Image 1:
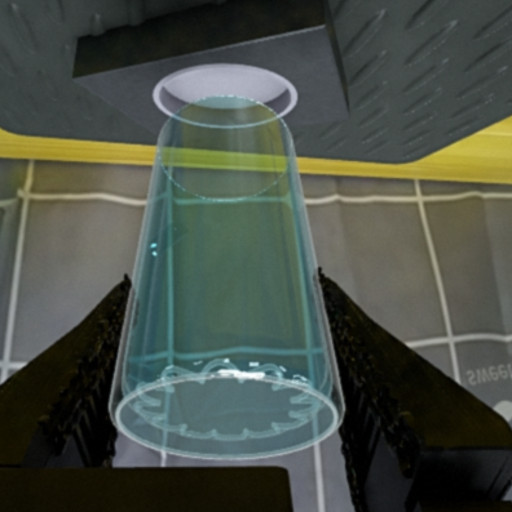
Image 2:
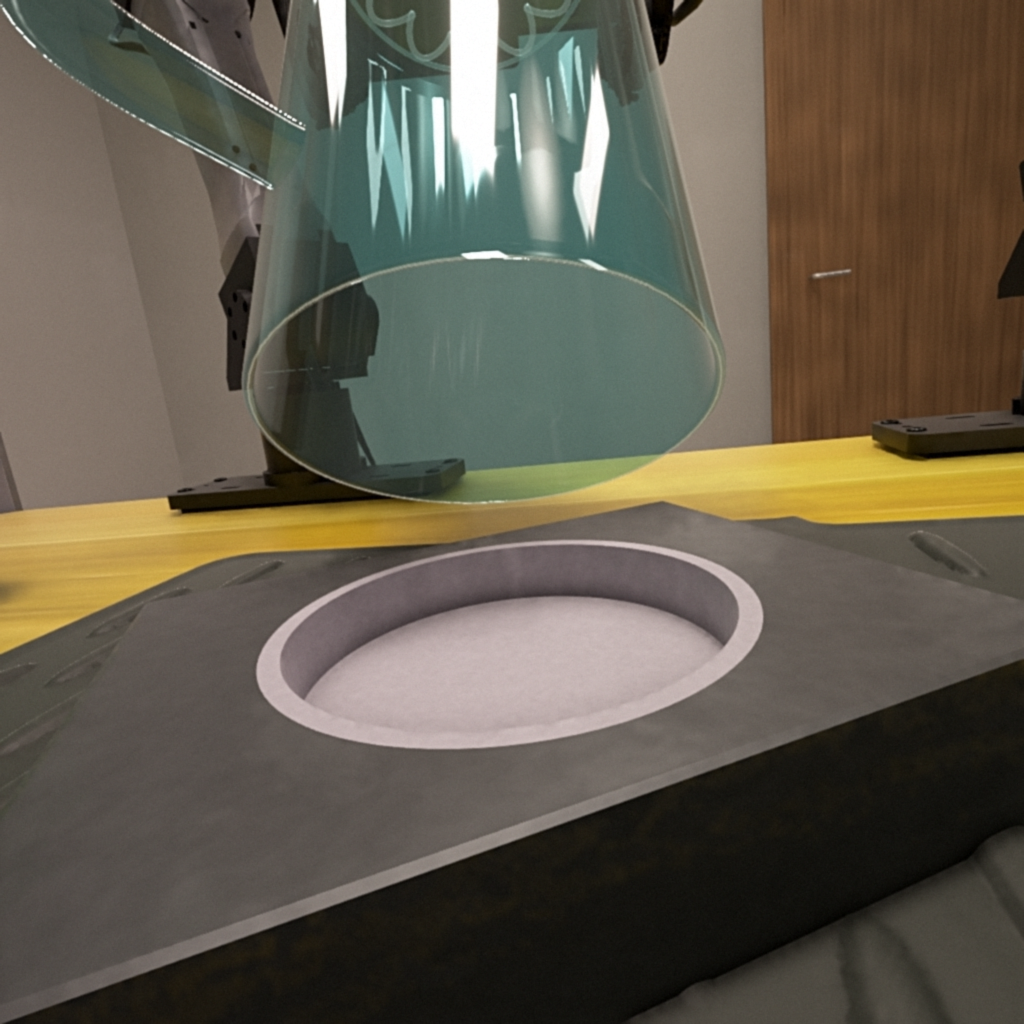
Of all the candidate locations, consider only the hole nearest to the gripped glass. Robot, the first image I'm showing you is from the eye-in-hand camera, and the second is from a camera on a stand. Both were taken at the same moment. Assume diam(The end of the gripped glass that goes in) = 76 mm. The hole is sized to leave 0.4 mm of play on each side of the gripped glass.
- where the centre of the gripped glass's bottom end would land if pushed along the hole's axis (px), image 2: (511, 605)
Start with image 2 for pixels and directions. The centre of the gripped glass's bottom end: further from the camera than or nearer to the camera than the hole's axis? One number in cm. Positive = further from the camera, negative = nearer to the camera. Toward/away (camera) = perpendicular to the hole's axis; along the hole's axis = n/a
0.1
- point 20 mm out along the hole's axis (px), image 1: (224, 132)
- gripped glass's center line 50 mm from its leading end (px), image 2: (477, 194)
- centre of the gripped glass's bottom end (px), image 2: (489, 421)
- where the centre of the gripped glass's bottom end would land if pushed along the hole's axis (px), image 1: (226, 100)
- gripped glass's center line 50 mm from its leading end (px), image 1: (225, 219)
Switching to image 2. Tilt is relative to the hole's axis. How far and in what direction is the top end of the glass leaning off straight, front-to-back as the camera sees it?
33° away from the camera
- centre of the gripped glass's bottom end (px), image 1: (225, 153)
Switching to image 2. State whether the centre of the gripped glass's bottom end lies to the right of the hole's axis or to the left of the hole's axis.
right
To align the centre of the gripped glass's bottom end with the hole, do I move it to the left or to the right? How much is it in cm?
left, 0.1 cm
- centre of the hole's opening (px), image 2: (507, 607)
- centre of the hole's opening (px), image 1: (224, 101)
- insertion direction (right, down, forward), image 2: [0.11, 0.97, 0.22]
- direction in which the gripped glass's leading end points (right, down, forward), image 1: [0.01, -0.63, 0.78]
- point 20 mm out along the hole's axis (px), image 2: (494, 497)
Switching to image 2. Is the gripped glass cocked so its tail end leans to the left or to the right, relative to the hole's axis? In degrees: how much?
right, 4 degrees
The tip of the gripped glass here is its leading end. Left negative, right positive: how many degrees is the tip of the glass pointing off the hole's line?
-4°
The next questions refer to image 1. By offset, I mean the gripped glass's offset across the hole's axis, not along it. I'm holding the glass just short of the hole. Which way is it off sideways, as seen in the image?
Right.
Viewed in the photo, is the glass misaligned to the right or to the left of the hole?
Right
